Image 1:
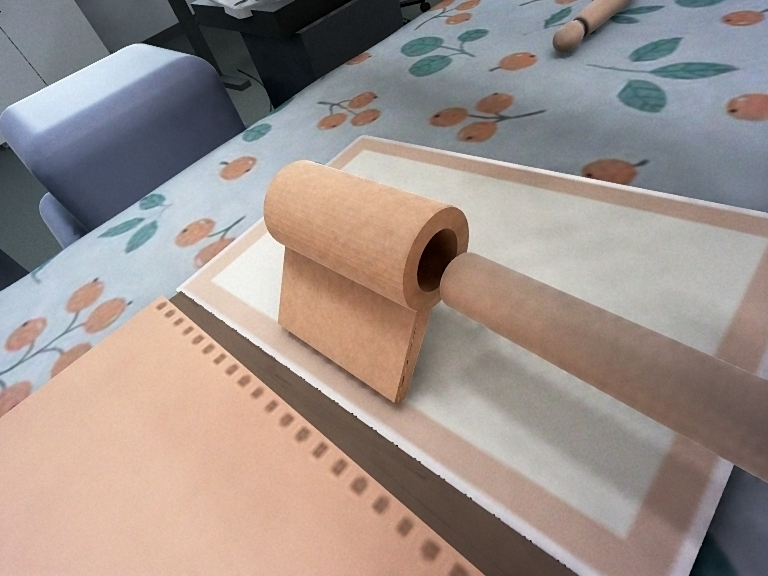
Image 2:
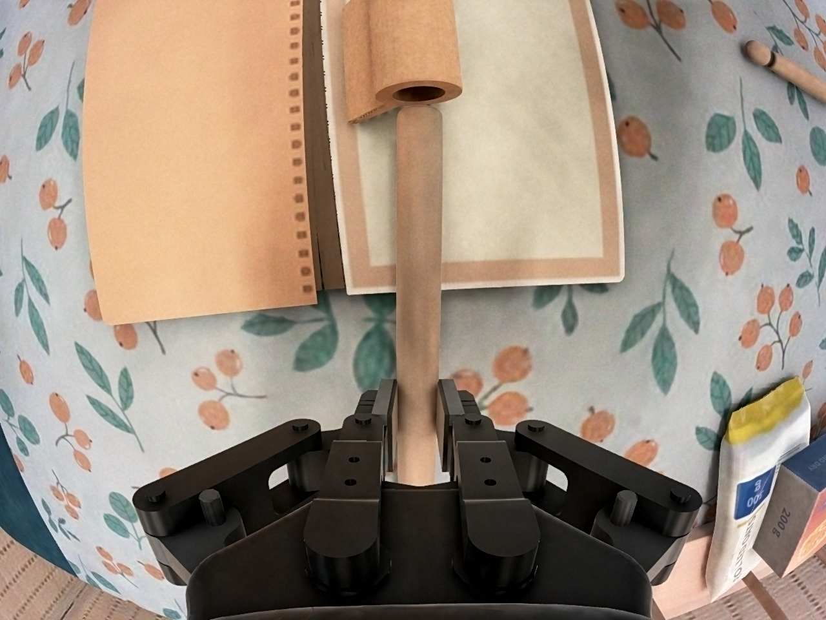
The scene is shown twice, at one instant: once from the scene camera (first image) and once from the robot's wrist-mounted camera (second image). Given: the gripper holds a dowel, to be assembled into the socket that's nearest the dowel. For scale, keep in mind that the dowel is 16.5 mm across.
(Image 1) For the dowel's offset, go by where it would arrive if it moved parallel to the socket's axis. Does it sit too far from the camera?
Yes.
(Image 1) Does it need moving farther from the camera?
No.
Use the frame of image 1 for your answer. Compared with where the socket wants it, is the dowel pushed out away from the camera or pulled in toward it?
Pushed out
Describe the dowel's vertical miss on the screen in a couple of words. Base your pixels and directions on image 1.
Too far down
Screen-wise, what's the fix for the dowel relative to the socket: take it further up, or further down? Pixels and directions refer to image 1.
Take it further up on the screen.
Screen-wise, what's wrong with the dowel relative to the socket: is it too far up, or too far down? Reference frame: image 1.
It's too far down on the screen.
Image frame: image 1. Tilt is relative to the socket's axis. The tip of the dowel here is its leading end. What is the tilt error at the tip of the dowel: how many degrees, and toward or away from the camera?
4° away from the camera
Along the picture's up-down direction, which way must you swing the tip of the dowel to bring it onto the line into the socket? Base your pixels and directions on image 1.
Downward
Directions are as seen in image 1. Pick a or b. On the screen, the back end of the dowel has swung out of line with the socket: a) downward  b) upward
a
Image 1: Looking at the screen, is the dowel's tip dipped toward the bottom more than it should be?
No
